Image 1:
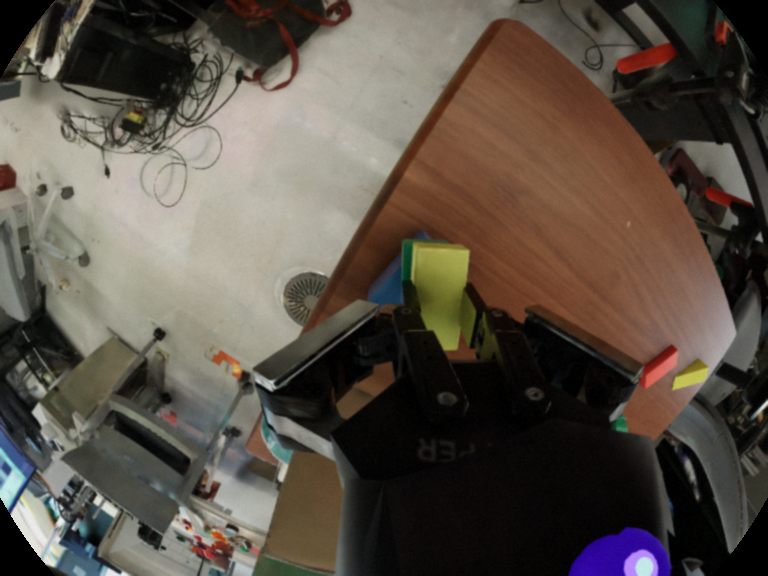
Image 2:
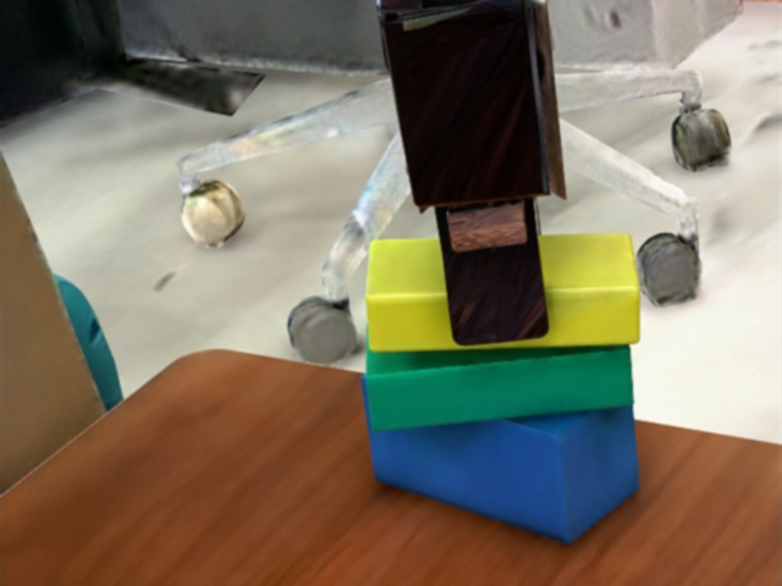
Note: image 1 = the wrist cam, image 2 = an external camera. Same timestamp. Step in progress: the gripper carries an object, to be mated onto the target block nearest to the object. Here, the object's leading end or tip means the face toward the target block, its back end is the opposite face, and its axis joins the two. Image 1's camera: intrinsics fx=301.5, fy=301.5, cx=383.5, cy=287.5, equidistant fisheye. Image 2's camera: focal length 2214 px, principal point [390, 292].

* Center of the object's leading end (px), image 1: [434, 293]
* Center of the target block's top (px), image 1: [425, 293]
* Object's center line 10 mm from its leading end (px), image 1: [436, 299]
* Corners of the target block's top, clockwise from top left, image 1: [403, 244], [451, 245], [443, 335], [400, 335]
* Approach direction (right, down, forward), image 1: [0.02, -0.38, 0.92]
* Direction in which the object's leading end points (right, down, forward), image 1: [0.00, -0.32, 0.95]
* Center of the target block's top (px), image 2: [494, 334]
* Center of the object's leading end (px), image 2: [503, 320]
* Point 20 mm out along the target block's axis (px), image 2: [486, 256]
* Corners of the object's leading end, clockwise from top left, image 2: [373, 296], [631, 288], [640, 346], [368, 354]
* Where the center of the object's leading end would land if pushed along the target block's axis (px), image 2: [505, 342]
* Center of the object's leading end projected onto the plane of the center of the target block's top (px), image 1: [432, 289]

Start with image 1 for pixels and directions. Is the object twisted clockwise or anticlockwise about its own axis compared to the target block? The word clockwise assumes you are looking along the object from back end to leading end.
Clockwise

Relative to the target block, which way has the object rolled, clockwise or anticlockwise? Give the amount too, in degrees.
Clockwise, 2°

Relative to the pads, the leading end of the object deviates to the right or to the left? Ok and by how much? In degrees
0°

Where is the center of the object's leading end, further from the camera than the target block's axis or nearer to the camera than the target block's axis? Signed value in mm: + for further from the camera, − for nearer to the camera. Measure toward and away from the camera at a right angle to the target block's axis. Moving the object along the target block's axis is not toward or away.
-1

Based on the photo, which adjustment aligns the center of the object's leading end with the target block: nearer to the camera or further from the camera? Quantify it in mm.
Further, 1 mm

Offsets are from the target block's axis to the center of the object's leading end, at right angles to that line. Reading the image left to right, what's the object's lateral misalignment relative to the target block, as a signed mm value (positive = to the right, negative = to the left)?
+5 mm

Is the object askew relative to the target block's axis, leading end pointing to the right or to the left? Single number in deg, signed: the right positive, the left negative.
-2

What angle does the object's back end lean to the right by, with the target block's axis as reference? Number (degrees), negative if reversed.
2

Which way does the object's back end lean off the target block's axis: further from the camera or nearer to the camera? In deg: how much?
Nearer, 3°

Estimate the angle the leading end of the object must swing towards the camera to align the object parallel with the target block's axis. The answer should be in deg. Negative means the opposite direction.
3

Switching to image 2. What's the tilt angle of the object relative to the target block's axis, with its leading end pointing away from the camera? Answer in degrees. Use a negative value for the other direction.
1

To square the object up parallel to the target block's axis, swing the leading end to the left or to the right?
Right

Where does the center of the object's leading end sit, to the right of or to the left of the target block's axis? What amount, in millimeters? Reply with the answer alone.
Right, 2 mm
